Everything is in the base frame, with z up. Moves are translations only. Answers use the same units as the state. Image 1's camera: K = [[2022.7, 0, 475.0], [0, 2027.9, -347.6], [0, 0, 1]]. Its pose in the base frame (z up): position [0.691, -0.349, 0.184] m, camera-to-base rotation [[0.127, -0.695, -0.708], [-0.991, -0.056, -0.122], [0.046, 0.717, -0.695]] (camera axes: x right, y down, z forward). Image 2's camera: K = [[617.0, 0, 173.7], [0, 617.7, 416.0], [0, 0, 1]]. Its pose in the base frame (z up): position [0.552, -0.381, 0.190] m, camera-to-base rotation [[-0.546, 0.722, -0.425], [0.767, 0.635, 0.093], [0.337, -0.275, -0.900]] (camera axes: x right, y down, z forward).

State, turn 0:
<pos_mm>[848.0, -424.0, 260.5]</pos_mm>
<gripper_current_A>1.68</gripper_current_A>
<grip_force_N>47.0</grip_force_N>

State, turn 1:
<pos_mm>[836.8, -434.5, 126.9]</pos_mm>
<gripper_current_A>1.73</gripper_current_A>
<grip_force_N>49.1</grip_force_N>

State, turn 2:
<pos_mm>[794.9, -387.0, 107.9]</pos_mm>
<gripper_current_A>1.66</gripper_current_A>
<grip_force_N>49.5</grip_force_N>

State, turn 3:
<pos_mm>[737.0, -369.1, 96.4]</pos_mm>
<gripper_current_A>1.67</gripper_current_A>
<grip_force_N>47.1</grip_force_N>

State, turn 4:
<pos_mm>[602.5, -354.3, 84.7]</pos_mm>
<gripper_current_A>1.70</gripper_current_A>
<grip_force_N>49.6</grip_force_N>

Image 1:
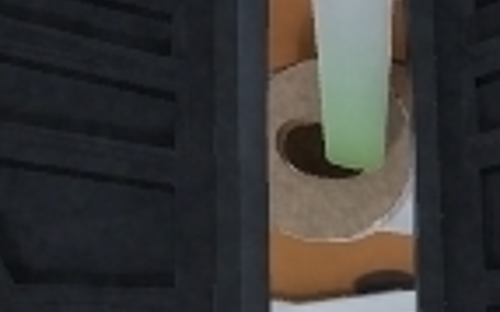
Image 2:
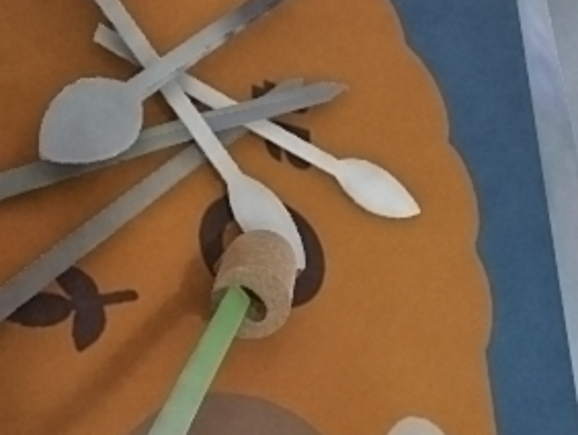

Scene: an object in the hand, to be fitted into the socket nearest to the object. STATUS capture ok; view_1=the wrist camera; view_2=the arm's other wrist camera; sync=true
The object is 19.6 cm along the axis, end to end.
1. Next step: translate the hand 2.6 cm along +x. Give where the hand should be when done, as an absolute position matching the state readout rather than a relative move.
[628.5, -354.3, 84.7]
